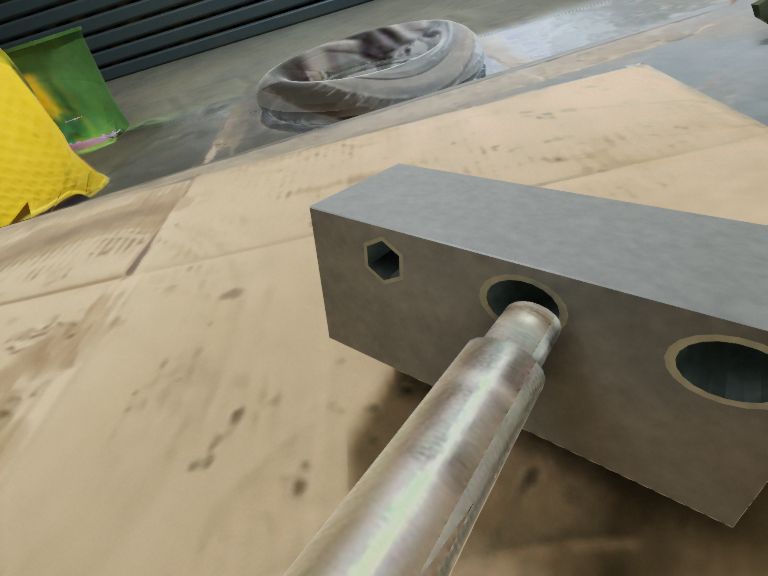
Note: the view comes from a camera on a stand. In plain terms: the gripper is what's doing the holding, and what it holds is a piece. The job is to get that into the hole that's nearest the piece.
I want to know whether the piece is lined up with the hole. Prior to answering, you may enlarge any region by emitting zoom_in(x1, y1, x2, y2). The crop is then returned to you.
zoom_in(350, 220, 660, 530)
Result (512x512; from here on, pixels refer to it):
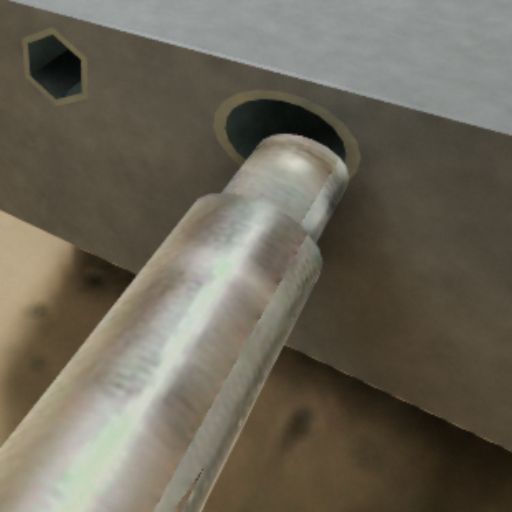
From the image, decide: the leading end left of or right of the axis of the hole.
Right
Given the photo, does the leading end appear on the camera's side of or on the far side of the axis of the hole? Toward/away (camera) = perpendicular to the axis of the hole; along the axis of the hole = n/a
Camera's side
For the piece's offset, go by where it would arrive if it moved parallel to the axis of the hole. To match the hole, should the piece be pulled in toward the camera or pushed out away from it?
Pushed out
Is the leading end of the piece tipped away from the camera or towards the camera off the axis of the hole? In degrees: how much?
0°
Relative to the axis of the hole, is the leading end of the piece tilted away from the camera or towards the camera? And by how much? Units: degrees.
0°
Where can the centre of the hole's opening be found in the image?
[282, 140]
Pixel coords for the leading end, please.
[301, 164]
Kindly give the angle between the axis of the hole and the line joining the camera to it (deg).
38°
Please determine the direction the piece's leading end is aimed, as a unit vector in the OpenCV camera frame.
[0.58, -0.48, 0.66]
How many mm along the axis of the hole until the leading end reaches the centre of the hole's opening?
5.0 mm
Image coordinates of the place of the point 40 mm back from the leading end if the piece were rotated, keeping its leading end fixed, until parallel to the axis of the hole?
[149, 383]
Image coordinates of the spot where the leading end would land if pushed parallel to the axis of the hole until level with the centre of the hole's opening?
[314, 145]
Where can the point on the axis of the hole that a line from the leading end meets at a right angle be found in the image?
[268, 159]
